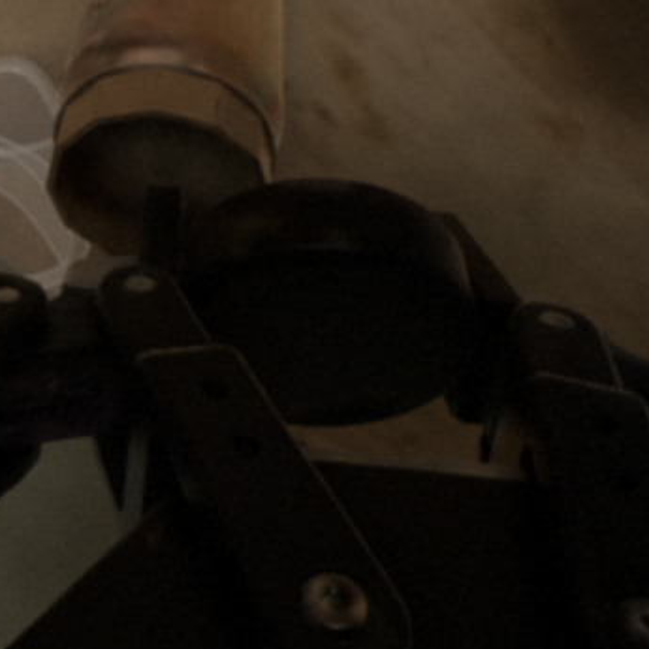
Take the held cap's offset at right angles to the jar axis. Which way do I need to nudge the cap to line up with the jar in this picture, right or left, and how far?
Left, 28 mm

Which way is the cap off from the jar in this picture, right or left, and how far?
Right, 28 mm
